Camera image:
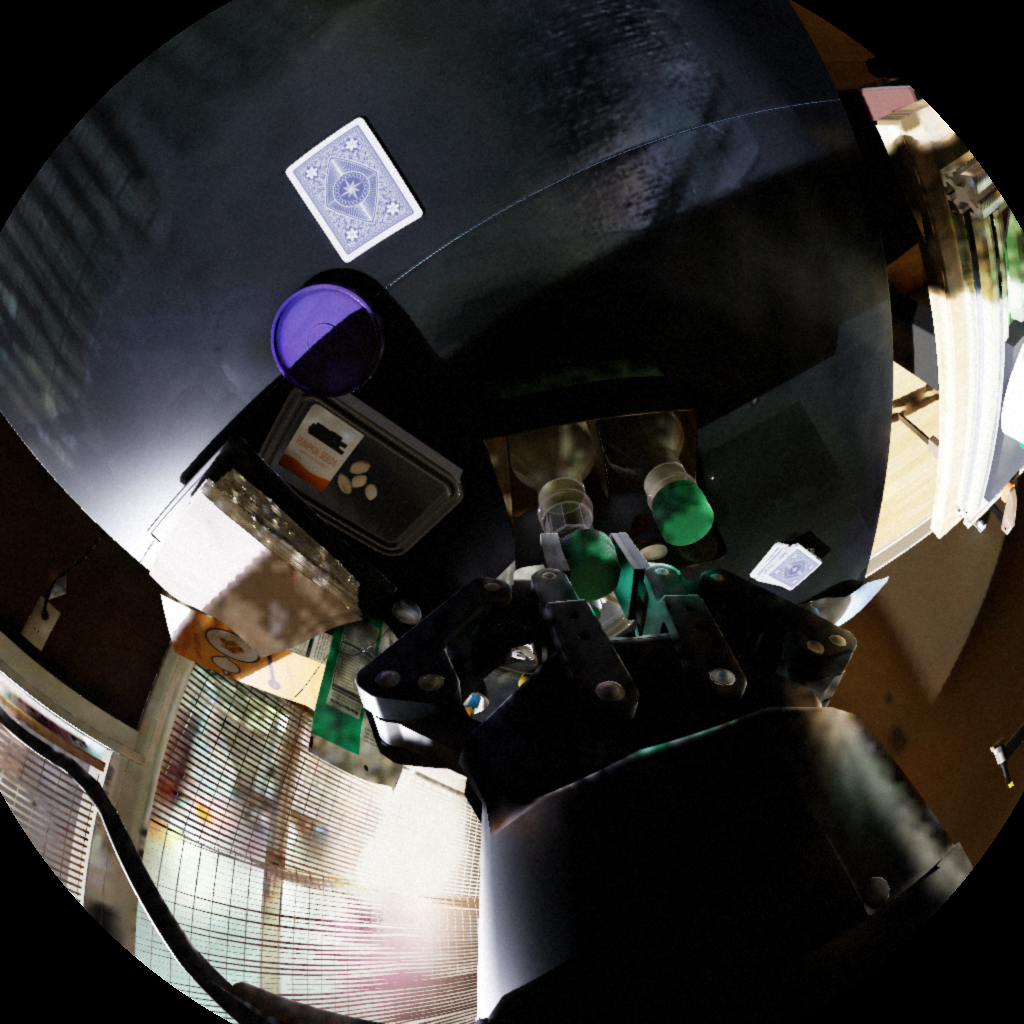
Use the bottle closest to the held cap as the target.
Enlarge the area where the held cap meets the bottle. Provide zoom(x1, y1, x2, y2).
zoom(540, 490, 650, 600)
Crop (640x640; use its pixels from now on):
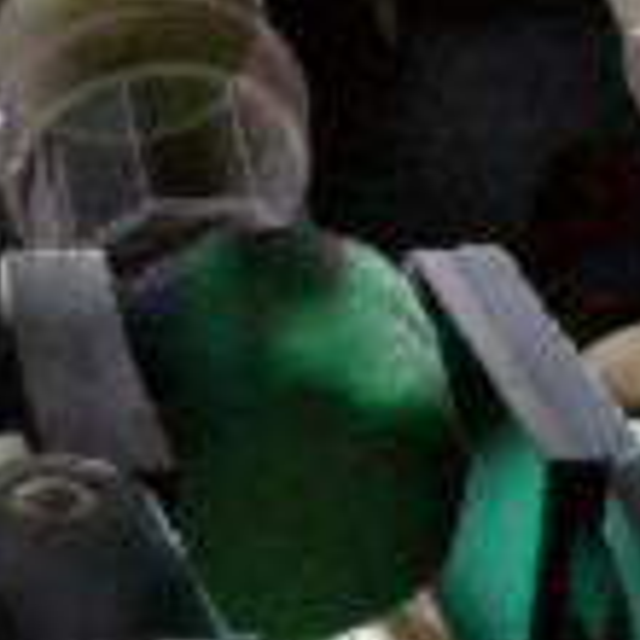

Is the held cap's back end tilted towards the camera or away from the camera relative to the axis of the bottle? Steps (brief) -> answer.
Leading end at [258, 362]
10 mm back along its center line: [280, 454]
If it were straight, that would be at [281, 465]
The difference has a component of 10.8 px towards the camera
At about 9.04 px/mm, that's 10.8 / 9.04 = 1.2 mm
Its back end leans asin(1.2 / 10) = 7° that way, so its leading end points away from the camera
Answer: Towards

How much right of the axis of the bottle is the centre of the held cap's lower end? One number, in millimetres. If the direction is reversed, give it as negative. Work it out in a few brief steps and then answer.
Leading end at [258, 362], bottle at [183, 296]
Gap along the axis ≈ 4.7 mm
Pushed straight on, it lands at [247, 316]
Its miss has a component of 58.4 px right
Scale that way ≈ 13.5 px/mm
Offset = 58.4 / 13.5 = 4.3 mm
Answer: 4.3

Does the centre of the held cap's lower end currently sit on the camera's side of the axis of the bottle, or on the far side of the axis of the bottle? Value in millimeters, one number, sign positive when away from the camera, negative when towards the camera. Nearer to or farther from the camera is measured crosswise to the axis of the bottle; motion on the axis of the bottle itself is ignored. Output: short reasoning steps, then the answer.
Leading end at [258, 362], bottle at [183, 296]
Gap along the axis ≈ 4.7 mm
Pushed straight on, it lands at [247, 316]
Its miss has a component of 32.9 px away from the camera
Scale that way ≈ 9.28 px/mm
Offset = 32.9 / 9.28 = 3.5 mm
Answer: 3.5
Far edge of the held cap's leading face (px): [282, 482]
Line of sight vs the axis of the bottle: 46 degrees
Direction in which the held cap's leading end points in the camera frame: [-0.01, -0.56, 0.83]
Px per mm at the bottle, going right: 13.6
